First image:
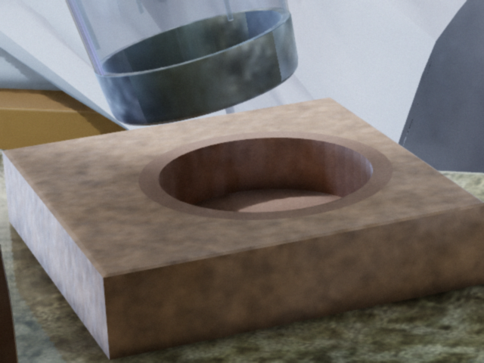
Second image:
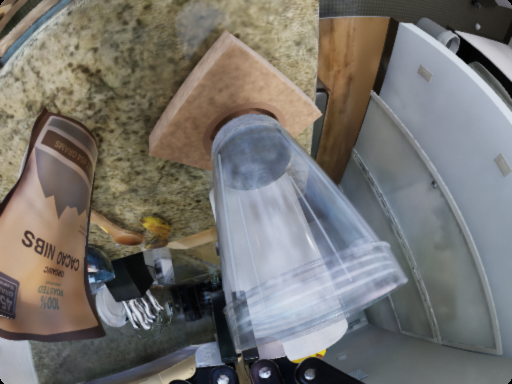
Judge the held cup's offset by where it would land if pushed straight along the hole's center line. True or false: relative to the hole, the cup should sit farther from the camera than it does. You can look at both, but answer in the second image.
True
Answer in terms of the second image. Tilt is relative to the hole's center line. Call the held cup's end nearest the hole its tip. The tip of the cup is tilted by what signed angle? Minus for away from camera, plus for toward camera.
-14°
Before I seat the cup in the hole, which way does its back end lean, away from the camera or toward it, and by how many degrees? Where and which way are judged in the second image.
Toward the camera, by 14 degrees.
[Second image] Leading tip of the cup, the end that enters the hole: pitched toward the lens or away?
Away
